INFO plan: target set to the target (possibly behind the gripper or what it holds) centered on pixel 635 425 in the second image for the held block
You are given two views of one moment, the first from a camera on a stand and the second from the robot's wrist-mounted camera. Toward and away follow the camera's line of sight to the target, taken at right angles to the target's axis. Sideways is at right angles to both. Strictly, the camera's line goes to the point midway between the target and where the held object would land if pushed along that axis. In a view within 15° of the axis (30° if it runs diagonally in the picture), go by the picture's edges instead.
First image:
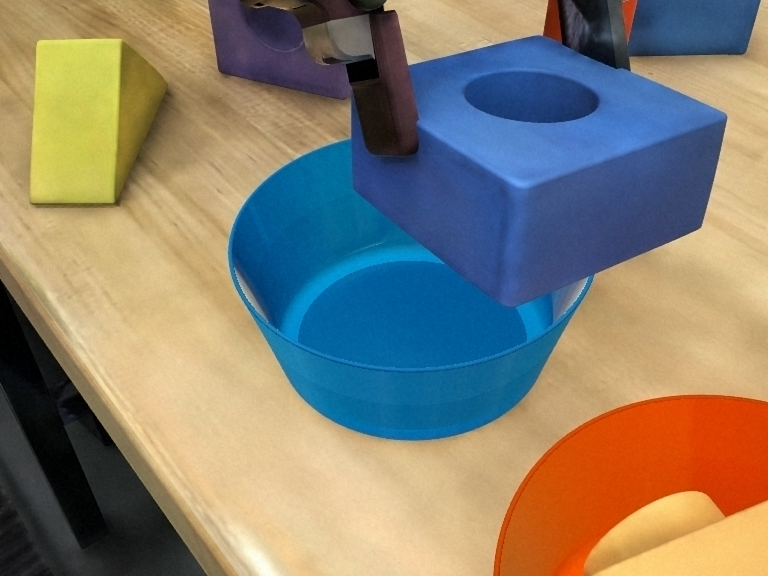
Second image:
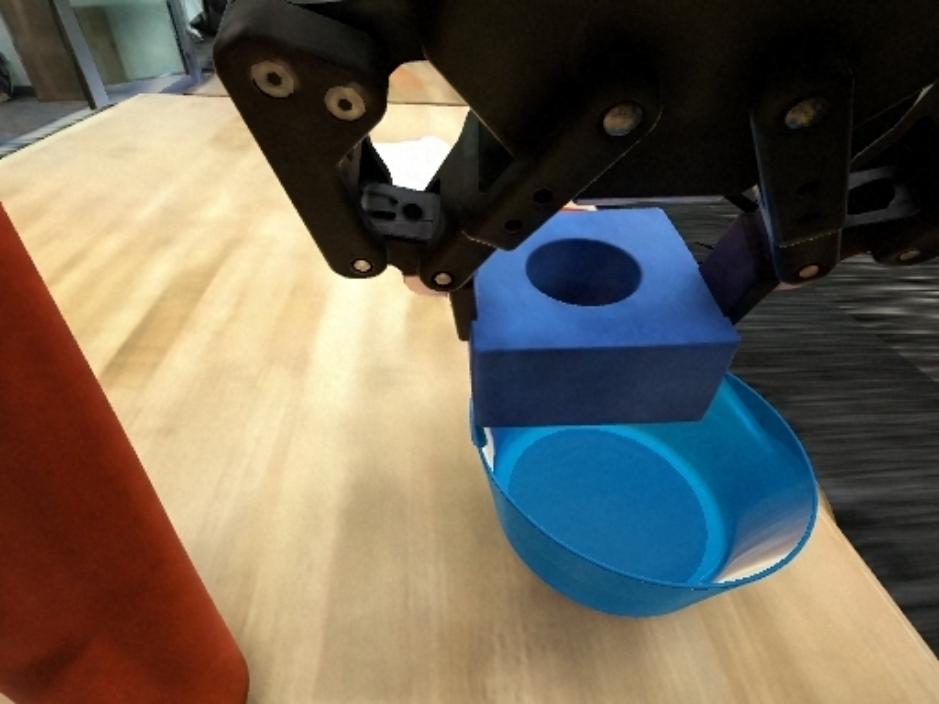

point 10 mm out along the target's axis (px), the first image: x=411, y=210
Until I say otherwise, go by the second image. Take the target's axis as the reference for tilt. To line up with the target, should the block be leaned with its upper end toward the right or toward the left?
Its upper end should be leaned toward the right.
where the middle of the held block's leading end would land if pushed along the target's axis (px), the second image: x=561, y=378
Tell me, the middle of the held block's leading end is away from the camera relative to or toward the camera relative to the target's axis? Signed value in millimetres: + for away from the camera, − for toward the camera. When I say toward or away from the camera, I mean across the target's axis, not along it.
13.7
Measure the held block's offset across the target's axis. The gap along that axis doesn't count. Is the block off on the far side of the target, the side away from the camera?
Yes
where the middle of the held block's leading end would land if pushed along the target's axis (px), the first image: x=517, y=249
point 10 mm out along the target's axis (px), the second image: x=643, y=406
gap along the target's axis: 15.7 mm
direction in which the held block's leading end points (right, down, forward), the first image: [0.00, 0.81, 0.58]
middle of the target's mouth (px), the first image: x=411, y=234
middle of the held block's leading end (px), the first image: x=521, y=210
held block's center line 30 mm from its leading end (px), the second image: x=578, y=284
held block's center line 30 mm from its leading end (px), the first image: x=531, y=119
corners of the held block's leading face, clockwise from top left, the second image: x=467, y=290, x=642, y=285, x=705, y=424, x=469, y=431
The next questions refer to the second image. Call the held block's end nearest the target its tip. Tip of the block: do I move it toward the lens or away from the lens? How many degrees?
Toward the lens, 7°
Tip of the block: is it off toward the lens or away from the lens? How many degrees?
Away from the lens, 7°
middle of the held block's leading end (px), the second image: x=568, y=347
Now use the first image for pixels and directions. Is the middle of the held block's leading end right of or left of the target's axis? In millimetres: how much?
right, 34.2 mm
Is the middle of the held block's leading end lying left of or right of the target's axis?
right
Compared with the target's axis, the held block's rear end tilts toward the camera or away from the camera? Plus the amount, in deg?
away, 8°
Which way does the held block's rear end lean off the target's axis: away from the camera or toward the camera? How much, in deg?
away, 8°
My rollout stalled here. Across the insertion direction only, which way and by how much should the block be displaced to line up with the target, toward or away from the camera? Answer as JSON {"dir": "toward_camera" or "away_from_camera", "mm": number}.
{"dir": "away_from_camera", "mm": 4.4}
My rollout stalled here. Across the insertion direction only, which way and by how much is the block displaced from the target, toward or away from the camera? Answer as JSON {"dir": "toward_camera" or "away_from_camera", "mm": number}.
{"dir": "toward_camera", "mm": 4.4}
